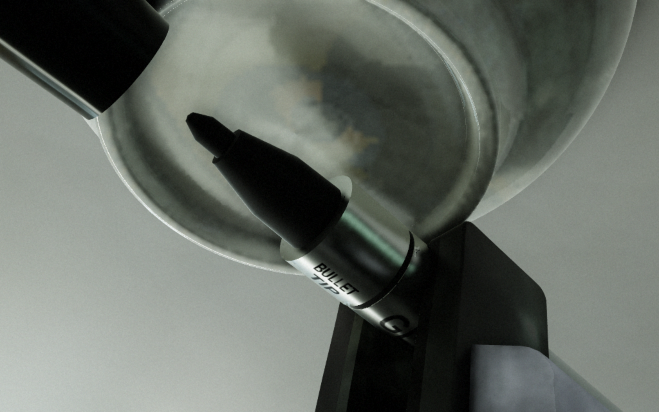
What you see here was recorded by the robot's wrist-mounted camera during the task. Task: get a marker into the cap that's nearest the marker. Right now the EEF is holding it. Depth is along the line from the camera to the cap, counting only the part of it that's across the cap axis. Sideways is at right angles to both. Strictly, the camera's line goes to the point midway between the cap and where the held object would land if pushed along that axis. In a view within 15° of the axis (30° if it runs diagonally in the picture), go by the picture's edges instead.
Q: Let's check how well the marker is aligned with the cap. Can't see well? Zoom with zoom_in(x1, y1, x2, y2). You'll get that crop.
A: zoom_in(0, 0, 360, 360)
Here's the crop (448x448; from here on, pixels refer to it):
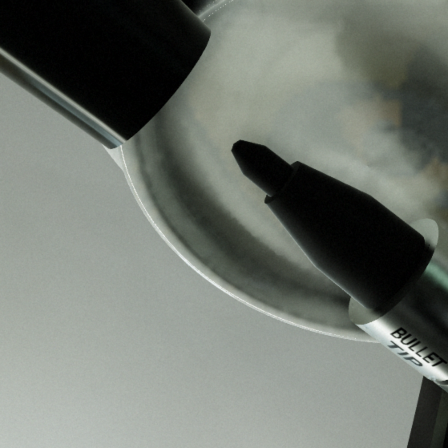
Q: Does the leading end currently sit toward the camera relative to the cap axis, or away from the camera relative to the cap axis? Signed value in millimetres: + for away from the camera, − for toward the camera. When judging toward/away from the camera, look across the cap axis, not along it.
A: 4.0
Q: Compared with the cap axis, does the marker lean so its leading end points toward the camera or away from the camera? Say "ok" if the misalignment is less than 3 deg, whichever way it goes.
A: away
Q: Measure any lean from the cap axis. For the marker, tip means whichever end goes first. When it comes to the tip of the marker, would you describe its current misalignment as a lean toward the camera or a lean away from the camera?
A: Away
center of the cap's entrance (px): (158, 87)
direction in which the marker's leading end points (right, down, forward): [-0.71, -0.58, -0.39]
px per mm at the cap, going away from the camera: 2.0
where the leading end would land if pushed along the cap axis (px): (155, 78)
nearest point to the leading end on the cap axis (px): (239, 154)
